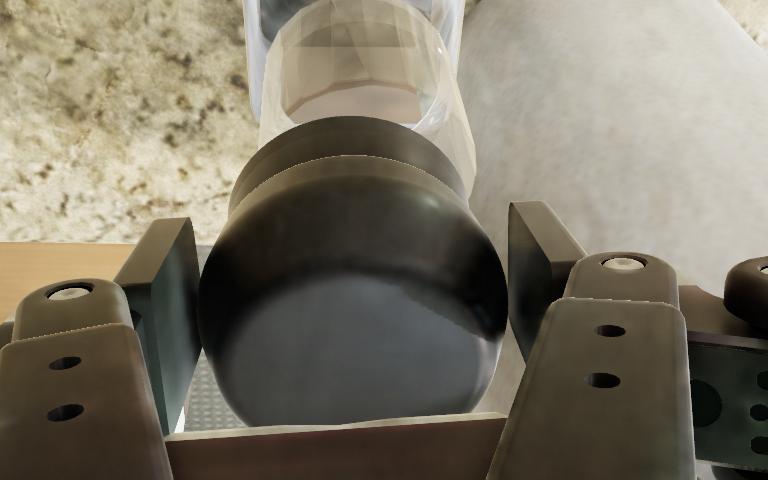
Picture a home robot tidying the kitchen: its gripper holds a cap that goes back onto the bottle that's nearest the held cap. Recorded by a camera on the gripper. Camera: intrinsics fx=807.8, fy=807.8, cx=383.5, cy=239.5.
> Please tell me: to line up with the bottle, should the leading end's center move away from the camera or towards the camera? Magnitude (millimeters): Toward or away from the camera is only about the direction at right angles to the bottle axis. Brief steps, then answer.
Leading end at (349, 223), bottle at (367, 181)
Gap along the axis ≈ 5.5 mm
Pushed straight on, it lands at (348, 206)
Its miss has a component of 23.6 px away from the camera
Scale that way ≈ 3.97 px/mm
Offset = 23.6 / 3.97 = 5.9 mm
Answer: towards, 5.9 mm

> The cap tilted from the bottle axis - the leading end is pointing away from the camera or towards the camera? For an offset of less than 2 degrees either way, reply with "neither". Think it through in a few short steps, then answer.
If it were straight, the cap would be seen about 39° from end-on
It's seen about 34° from end-on
Its back end leans 39 - 34 = 5° towards the camera, so its leading end points away from the camera
Answer: away
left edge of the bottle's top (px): (259, 189)
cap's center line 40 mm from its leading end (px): (356, 364)
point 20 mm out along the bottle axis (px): (374, 247)
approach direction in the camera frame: [-0.07, -0.65, 0.76]
